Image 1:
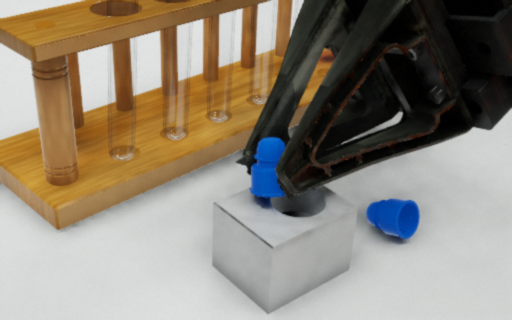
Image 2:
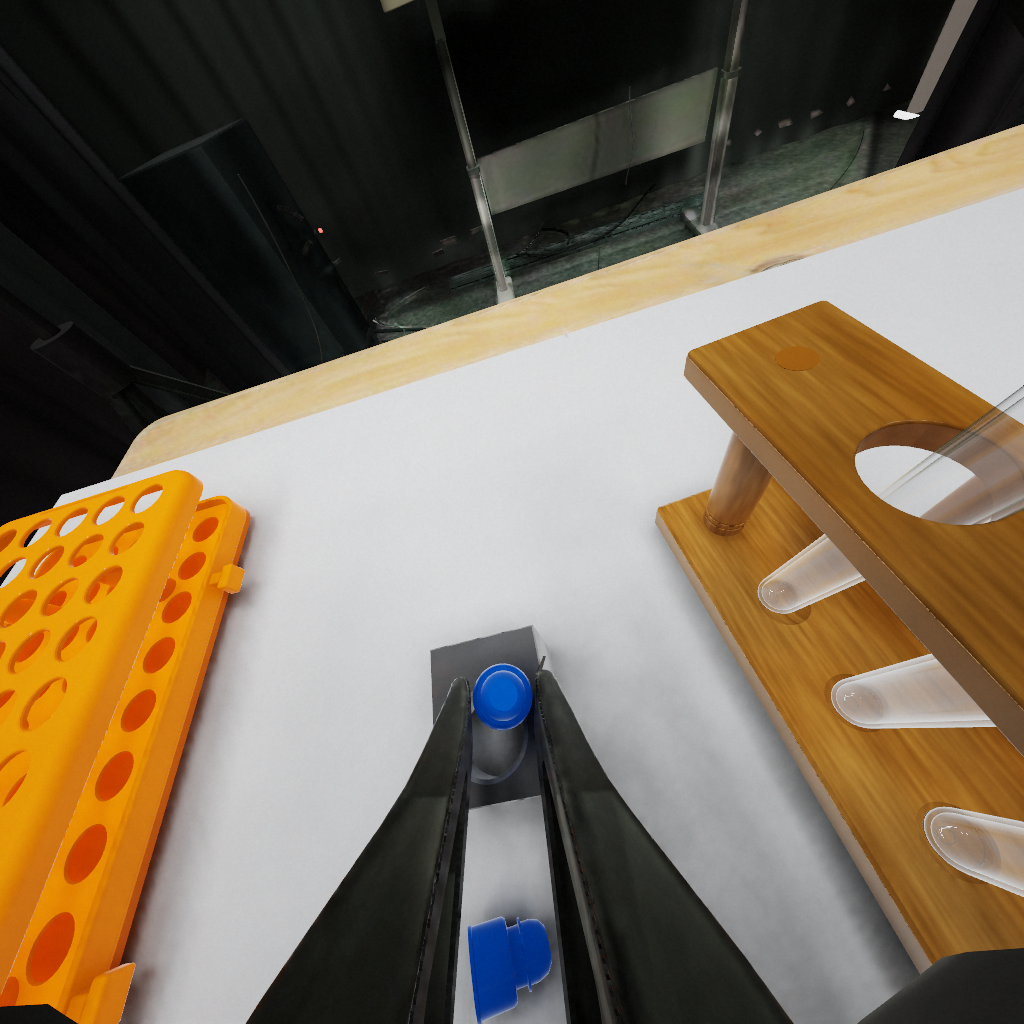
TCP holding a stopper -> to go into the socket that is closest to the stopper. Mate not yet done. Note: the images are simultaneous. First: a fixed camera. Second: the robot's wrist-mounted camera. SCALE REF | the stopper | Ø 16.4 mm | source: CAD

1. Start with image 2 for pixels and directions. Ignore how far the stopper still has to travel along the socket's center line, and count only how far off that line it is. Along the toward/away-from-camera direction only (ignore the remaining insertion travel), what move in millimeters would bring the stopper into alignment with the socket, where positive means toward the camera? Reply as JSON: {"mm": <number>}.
{"mm": -3.3}
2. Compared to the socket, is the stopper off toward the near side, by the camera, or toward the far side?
Toward the near side, 3.3 mm.
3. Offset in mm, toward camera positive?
3.3 mm
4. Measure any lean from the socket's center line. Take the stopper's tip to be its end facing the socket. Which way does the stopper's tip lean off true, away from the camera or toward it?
Away
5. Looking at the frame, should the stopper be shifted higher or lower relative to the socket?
Lower
